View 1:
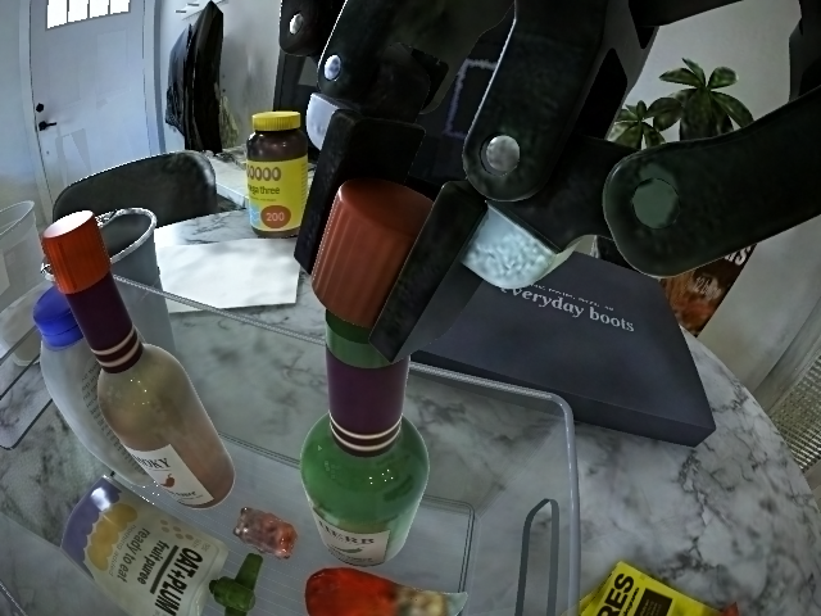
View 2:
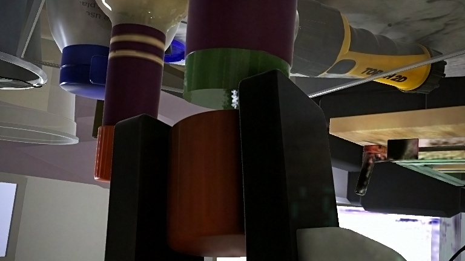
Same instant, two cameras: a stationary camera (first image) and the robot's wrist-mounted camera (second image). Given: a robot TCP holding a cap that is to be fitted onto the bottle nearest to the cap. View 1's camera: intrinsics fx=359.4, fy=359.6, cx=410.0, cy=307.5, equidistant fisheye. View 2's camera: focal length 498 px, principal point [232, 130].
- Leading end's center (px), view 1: [363, 289]
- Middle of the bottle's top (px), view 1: [369, 313]
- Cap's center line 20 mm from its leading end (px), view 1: [396, 212]
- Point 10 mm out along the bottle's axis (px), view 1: [371, 276]
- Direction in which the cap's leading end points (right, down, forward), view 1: [-0.38, 0.71, 0.59]
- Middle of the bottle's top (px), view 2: [235, 102]
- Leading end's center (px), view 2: [229, 135]
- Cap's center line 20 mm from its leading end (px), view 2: [232, 236]
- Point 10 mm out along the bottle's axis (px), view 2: [230, 152]
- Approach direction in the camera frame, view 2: [0.08, -0.98, 0.16]
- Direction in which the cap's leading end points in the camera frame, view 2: [-0.03, -0.91, 0.41]
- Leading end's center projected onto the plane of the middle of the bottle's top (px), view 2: [232, 103]
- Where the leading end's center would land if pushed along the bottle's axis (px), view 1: [362, 312]

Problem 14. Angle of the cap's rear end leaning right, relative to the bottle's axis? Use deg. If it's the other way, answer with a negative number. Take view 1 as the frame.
16

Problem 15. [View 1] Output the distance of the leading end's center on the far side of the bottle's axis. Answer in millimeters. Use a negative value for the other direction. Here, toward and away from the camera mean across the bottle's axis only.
0.2

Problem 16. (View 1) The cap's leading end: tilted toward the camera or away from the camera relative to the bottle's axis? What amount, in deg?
Away, 3°

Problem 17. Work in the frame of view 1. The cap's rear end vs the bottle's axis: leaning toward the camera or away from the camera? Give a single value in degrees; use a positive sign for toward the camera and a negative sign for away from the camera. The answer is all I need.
3

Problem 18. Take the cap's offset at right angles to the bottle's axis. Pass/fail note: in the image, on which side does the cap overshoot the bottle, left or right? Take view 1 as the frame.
Left

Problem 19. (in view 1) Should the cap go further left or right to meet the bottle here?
right

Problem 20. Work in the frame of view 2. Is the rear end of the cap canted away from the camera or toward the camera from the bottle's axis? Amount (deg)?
Toward, 15°

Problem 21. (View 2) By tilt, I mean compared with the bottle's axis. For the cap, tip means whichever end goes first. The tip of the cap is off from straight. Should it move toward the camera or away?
toward

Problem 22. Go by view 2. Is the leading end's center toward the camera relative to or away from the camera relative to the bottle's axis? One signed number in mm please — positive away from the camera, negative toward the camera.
1.5

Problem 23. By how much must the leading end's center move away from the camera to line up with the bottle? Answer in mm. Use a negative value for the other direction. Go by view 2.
-1.5

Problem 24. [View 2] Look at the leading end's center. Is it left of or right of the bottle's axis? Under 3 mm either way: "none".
none

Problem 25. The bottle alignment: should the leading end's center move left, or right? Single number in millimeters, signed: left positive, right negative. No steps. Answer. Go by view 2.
-0.5

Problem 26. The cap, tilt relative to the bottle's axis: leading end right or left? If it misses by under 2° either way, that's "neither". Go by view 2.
Left

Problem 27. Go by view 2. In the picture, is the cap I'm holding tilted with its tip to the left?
Yes
